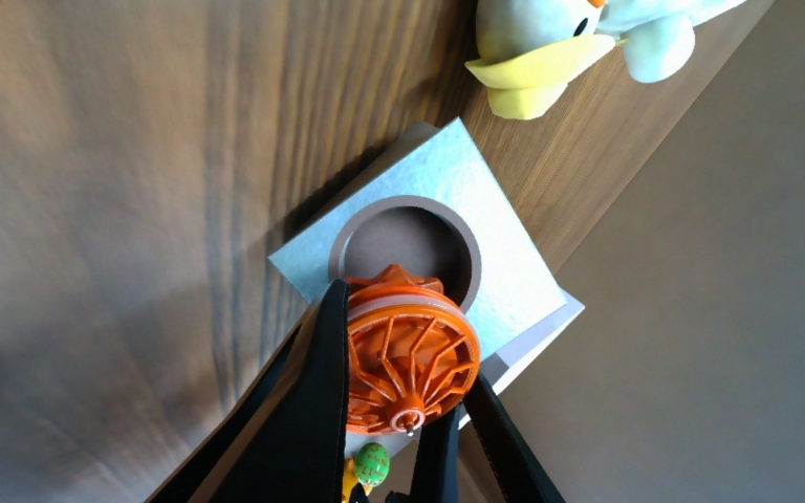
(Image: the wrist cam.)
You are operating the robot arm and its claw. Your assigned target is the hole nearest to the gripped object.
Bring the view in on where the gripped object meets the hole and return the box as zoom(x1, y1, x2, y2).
zoom(160, 83, 580, 503)
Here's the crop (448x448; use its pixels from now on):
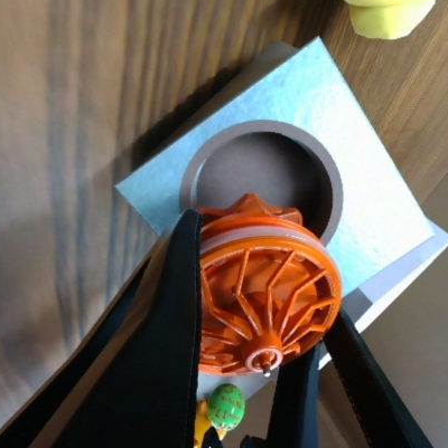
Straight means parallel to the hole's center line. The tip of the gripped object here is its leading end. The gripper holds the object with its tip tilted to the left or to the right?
The tip is tilted to the left.
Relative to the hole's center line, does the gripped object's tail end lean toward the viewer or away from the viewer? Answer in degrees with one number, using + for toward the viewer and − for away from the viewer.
-13
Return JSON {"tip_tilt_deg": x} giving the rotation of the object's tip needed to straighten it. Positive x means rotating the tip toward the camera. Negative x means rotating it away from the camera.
{"tip_tilt_deg": -13}
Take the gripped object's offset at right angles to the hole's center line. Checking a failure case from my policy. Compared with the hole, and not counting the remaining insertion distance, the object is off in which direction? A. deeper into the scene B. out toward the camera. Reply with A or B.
A
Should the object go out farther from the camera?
No
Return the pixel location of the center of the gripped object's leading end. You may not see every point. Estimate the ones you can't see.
(242, 258)
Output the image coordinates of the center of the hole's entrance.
(263, 203)
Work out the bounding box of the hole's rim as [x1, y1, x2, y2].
[190, 131, 333, 269]
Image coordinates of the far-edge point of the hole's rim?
(272, 268)
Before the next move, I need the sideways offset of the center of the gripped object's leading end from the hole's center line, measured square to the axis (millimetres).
17.5
